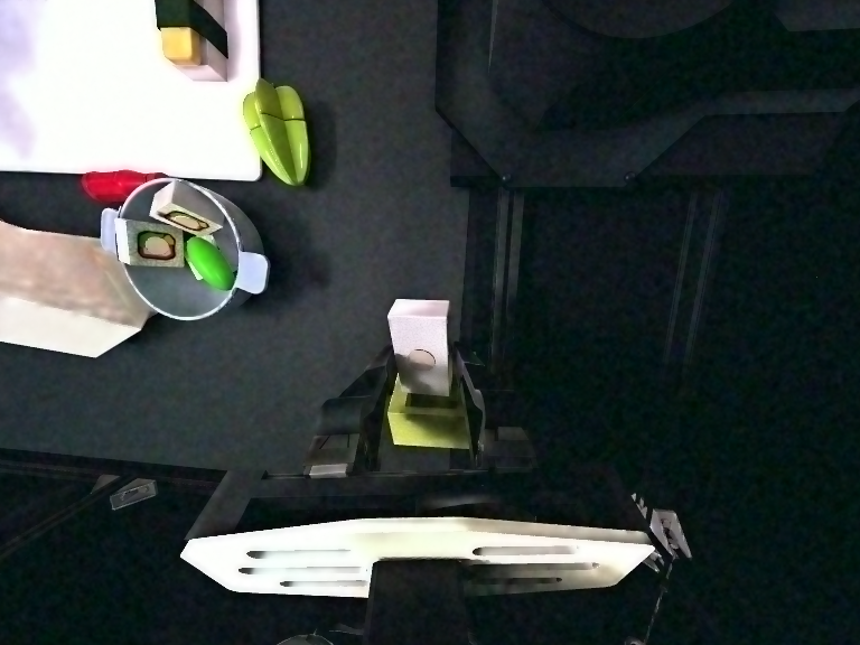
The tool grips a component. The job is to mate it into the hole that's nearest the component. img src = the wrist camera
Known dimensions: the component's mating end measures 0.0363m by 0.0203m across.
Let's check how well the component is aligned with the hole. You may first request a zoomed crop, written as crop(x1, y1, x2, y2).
crop(330, 290, 500, 460)
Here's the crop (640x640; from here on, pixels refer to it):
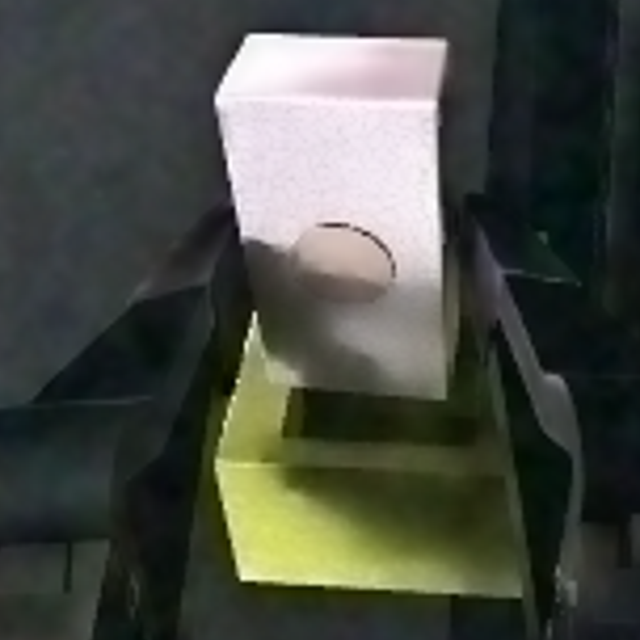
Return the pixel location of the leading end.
(366, 355)
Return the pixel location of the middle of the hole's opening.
(382, 397)
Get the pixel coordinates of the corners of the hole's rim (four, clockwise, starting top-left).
(297, 353), (477, 360), (477, 447), (279, 438)
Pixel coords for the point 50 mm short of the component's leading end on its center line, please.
(345, 160)
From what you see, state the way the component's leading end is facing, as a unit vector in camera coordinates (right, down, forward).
[0.07, 0.82, 0.57]
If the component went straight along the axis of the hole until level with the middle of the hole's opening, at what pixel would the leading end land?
(366, 360)
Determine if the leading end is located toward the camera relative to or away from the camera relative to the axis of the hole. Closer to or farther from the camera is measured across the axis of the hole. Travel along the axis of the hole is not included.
away
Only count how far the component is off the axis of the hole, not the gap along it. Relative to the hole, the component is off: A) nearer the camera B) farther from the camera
B
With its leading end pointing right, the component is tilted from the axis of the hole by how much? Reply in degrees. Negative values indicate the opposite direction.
1
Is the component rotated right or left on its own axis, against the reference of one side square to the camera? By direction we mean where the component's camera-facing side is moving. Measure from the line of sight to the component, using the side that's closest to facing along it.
left
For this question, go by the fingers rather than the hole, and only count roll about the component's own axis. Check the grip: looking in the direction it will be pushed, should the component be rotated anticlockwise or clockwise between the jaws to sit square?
It should be rotated anticlockwise between the jaws.
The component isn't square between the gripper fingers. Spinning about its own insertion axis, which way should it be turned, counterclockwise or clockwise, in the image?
counterclockwise
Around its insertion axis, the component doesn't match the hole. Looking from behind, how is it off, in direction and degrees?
Clockwise by 4°
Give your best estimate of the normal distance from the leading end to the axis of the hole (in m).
0.0103 m
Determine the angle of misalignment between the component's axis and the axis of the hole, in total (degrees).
1°
